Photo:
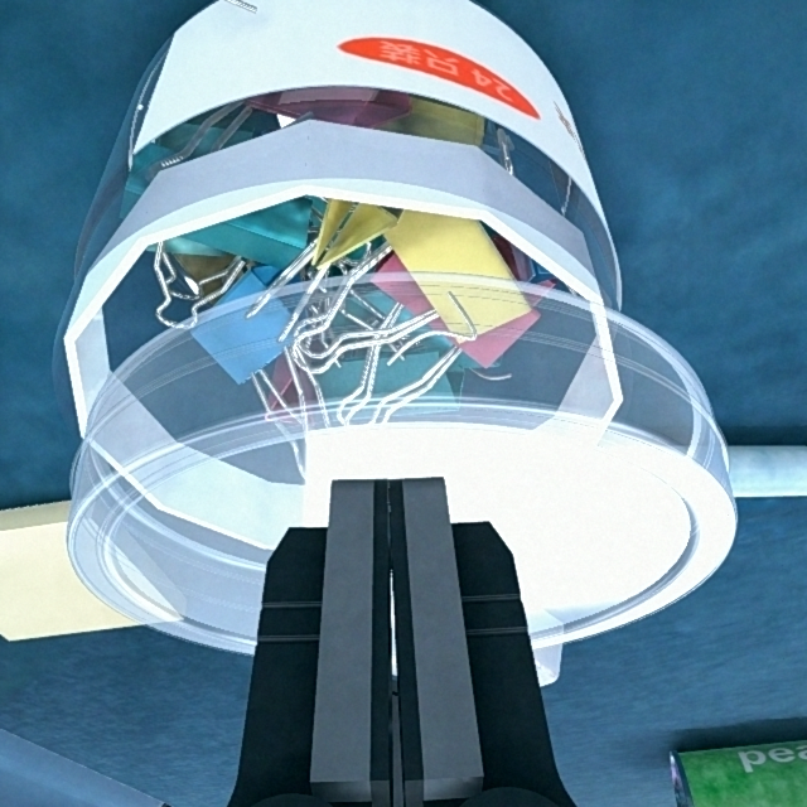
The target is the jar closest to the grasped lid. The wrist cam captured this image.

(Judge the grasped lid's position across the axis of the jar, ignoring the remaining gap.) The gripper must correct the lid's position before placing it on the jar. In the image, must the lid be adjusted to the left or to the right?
To the left
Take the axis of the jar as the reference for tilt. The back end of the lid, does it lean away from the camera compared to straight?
Yes
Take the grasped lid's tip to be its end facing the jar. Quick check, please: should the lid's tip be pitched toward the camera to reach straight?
No
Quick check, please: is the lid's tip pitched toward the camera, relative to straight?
Yes
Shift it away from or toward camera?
Toward
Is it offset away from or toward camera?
Away
